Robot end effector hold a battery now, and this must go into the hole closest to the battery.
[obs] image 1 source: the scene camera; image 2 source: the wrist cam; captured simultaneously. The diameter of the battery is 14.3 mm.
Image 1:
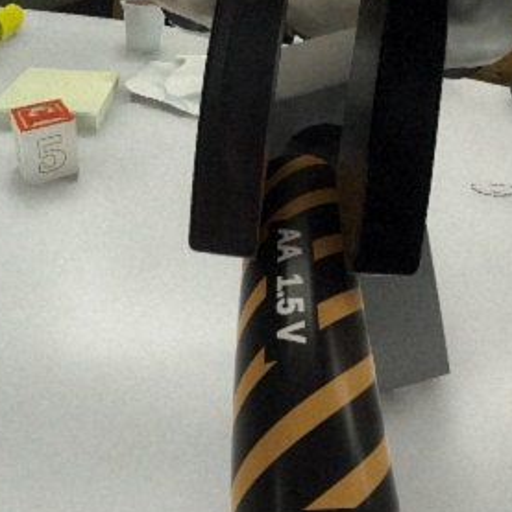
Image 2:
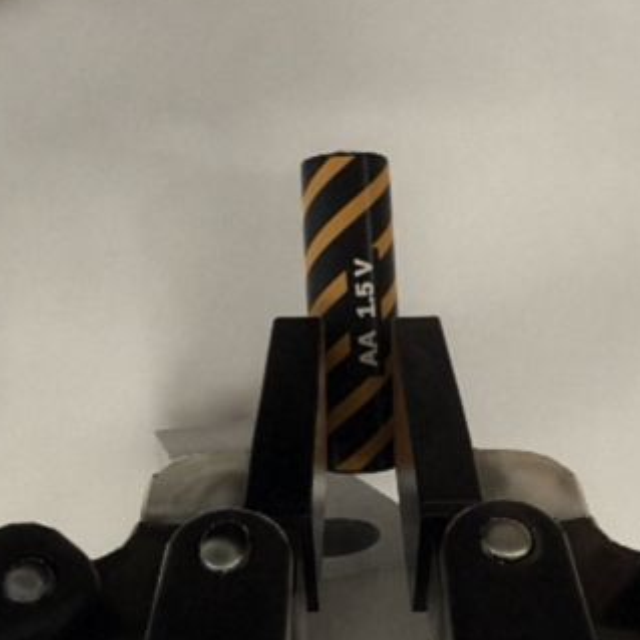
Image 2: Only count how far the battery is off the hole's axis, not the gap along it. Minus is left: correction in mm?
-5.7 mm

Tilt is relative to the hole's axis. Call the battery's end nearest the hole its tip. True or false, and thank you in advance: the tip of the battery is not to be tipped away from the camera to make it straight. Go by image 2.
False

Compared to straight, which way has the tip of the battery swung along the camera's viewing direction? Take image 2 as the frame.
Toward the camera

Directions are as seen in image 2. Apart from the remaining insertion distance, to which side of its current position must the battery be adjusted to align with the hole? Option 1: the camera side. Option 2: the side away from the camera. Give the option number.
2

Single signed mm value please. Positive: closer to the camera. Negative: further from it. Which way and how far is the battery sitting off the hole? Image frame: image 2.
2.5
